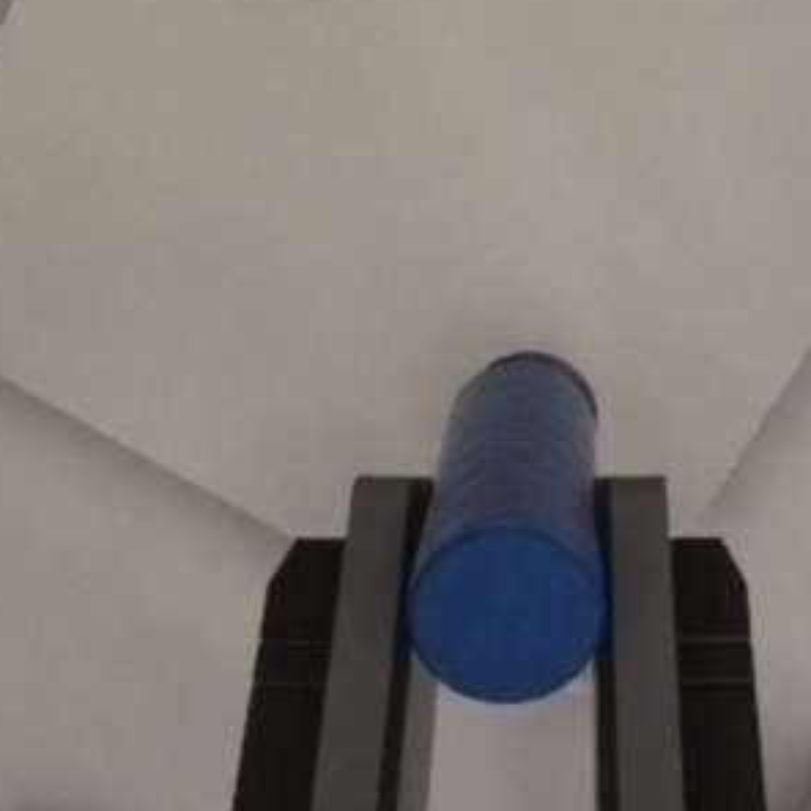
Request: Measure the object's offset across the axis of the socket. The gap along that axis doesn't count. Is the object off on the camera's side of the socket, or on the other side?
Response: the camera's side
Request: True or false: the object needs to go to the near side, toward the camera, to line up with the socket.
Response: False
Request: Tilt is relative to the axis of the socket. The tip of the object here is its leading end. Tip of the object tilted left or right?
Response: Left
